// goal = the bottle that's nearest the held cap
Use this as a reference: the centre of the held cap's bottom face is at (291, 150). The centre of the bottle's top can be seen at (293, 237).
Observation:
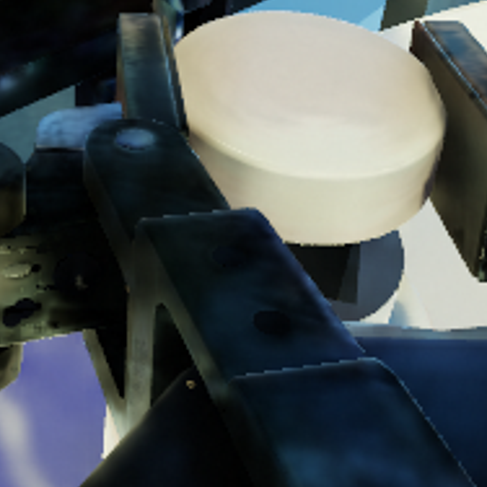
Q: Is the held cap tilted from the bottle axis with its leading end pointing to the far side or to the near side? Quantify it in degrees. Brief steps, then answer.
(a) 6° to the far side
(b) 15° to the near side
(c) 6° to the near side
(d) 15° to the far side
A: If it were straight, the held cap would be seen about 46° from end-on
It's seen about 52° from end-on
Its back end leans 52 - 46 = 6° to the far side, so its leading end points to the near side
Final answer: c
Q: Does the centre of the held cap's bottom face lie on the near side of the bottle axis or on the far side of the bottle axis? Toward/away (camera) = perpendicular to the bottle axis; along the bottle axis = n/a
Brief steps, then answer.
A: Leading end at (291, 150), bottle at (293, 237)
Gap along the axis ≈ 22.7 mm
Pushed straight on, it lands at (271, 250)
Its miss has a component of 18.2 px to the near side
Scale that way ≈ 4.78 px/mm
Offset = 18.2 / 4.78 = 3.8 mm
Final answer: Near side
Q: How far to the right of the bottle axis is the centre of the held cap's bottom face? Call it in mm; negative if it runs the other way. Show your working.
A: Leading end at (291, 150), bottle at (293, 237)
Gap along the axis ≈ 22.7 mm
Pushed straight on, it lands at (271, 250)
Its miss has a component of 19.2 px left
Scale that way ≈ 6.44 px/mm
Offset = 19.2 / 6.44 = 3.0 mm
Final answer: -3.0
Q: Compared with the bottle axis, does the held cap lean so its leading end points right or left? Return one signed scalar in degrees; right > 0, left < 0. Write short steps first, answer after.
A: Leading end at (291, 150)
10 mm back along its center line: (301, 95)
If it were straight, that would be at (301, 100)
The difference has a component of 1.8 px left
At about 7.27 px/mm, that's 1.8 / 7.27 = 0.2 mm
Its back end leans asin(0.2 / 10) = 1° that way, so its leading end points right
Final answer: 1
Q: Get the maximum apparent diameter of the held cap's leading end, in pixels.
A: 282
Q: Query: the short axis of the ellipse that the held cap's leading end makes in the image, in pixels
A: 169
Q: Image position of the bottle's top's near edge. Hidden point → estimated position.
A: (276, 324)
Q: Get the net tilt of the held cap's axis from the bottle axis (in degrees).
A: 7
